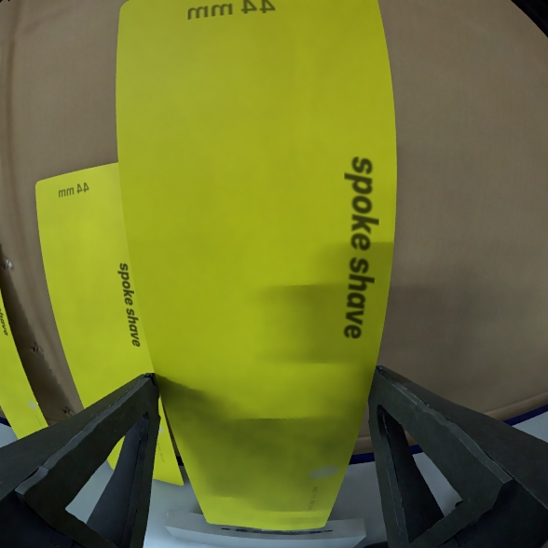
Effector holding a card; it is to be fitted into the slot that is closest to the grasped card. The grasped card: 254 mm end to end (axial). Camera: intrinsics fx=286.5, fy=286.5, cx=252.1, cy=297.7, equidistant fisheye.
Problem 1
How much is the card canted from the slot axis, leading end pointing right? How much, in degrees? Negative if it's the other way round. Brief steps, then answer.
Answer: Leading end at (265, 528)
50 mm back along its center line: (264, 495)
If it were straight, that would be at (267, 502)
The difference has a component of 3.1 px left
At about 1.98 px/mm, that's 3.1 / 1.98 = 1.6 mm
Its back end leans asin(1.6 / 50) = 2° that way, so its leading end points right
Final answer: 2

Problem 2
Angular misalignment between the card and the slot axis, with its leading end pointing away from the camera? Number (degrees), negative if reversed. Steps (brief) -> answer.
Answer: Leading end at (265, 528)
50 mm back along its center line: (264, 495)
If it were straight, that would be at (267, 502)
The difference has a component of 6.9 px away from the camera
At about 1.69 px/mm, that's 6.9 / 1.69 = 4.1 mm
Its back end leans asin(4.1 / 50) = 5° that way, so its leading end points towards the camera
Final answer: -5
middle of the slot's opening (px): (276, 532)
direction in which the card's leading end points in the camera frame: [0.04, 0.92, 0.38]

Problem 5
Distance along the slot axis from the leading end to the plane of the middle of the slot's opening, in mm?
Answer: Can't tell exactly from this far: roughly 5 to 28 mm. A closer look would help.
